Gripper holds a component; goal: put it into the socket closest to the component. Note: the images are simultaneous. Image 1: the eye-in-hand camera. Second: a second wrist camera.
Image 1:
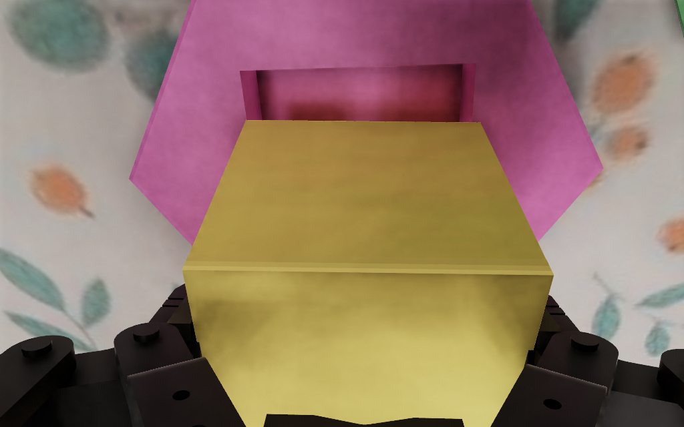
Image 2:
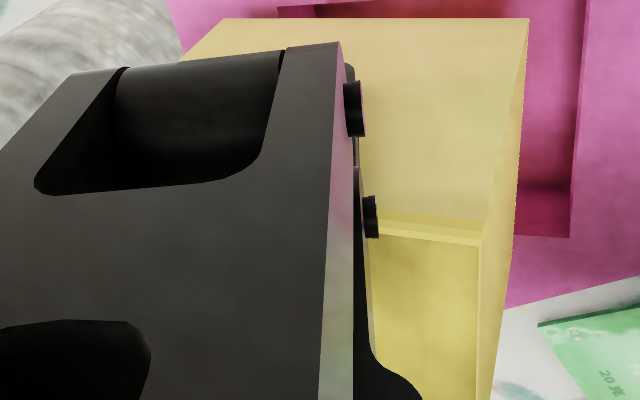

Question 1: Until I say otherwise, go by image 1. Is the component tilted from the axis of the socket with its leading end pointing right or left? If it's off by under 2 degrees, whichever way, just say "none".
none
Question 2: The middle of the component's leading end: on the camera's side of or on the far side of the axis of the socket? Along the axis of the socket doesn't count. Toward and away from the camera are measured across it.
Far side
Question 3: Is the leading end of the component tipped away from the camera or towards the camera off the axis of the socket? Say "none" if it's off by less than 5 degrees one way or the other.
none
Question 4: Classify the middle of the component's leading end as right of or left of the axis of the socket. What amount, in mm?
Right, 0.5 mm
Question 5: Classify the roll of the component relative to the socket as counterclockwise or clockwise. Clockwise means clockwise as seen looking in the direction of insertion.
Clockwise
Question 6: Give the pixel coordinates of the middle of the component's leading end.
(361, 221)
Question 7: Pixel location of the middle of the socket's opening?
(360, 174)
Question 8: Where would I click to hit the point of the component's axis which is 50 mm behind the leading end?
(361, 333)
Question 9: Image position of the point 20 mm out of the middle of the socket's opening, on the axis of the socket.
(360, 206)
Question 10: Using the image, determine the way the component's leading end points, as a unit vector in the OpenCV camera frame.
[0.03, -0.55, 0.83]
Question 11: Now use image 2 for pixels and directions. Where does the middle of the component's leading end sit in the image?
(375, 147)
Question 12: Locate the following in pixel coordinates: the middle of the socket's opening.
(430, 129)
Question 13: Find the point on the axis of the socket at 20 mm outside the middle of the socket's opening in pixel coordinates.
(415, 173)
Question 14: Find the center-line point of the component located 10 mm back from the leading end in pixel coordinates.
(364, 169)
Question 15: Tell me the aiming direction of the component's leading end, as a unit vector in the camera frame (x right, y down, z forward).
[0.33, -0.62, 0.71]
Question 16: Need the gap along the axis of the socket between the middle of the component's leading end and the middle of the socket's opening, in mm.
9.0 mm
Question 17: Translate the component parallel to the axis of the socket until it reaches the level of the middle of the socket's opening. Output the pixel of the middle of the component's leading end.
(383, 128)
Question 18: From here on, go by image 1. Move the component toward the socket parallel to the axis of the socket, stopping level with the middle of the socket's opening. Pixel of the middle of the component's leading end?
(361, 207)
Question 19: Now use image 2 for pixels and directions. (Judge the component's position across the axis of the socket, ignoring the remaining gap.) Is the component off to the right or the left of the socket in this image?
The left
